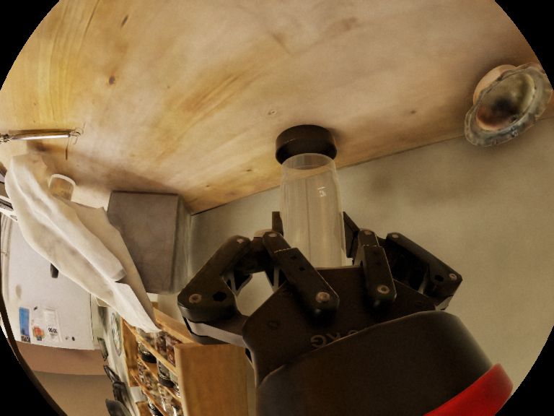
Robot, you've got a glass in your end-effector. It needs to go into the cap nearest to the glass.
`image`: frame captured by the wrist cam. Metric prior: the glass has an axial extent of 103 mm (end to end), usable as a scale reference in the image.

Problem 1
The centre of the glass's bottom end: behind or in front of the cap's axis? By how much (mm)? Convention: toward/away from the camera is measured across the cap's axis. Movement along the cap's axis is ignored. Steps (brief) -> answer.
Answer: Leading end at (308, 167), cap at (306, 155)
Gap along the axis ≈ 7.7 mm
Pushed straight in, it lands at (307, 159)
Its miss has a component of 3.8 px away from the viewer
Scale that way ≈ 0.62 px/mm
Offset = 3.8 / 0.62 = 6.1 mm
Final answer: Behind, 6.1 mm
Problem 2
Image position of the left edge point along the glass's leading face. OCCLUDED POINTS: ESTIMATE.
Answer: (281, 169)
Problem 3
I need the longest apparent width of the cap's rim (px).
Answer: 59 px
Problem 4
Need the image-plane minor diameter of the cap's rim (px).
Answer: 31 px
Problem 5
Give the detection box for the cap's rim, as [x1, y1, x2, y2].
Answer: [277, 138, 335, 169]
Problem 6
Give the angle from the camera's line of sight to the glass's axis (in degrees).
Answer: 62°
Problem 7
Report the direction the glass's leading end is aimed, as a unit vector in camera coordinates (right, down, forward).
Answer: [-0.01, -0.96, 0.30]
